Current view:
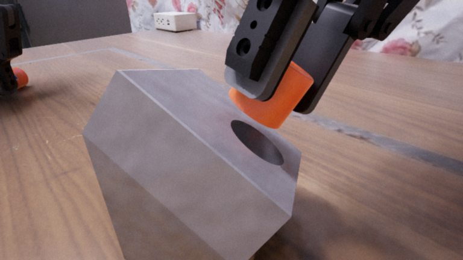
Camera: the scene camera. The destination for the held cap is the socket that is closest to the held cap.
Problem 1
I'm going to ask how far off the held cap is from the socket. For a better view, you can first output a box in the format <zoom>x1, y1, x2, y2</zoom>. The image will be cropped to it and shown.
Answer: <zoom>200, 60, 340, 200</zoom>
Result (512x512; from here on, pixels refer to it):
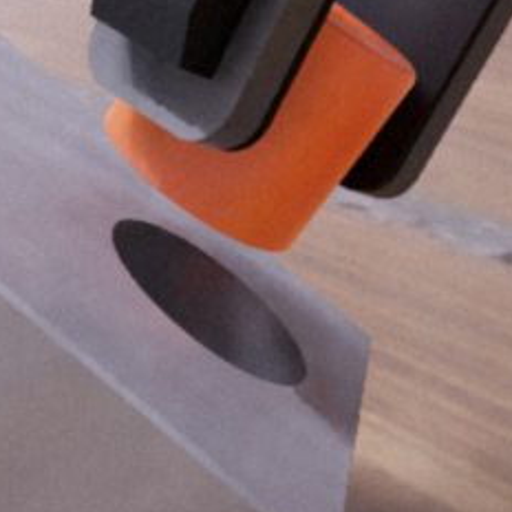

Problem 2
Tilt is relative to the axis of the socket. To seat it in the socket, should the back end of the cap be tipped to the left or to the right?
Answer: right

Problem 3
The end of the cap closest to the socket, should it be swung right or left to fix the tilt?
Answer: It should be swung left.

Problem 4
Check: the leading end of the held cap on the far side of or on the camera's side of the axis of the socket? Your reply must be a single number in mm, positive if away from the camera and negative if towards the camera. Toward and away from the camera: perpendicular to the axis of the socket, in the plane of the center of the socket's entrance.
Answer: +6.3

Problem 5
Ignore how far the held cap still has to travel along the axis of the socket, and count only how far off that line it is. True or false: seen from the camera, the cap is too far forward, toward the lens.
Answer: False

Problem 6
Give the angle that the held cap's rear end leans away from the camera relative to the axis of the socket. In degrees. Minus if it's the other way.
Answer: -3

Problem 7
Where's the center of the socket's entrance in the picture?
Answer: (210, 298)

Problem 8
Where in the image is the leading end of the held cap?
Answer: (198, 179)

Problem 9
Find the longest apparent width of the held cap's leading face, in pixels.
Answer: 226 px

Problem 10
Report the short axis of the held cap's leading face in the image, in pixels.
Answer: 62 px

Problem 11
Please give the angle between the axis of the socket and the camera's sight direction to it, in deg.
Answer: 72°

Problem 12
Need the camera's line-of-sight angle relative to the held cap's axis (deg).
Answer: 74°

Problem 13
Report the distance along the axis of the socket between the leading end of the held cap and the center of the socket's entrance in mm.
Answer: 8.7 mm

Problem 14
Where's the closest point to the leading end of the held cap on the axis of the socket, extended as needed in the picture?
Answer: (257, 242)

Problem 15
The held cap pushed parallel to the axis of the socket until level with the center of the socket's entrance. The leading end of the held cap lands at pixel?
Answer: (156, 234)
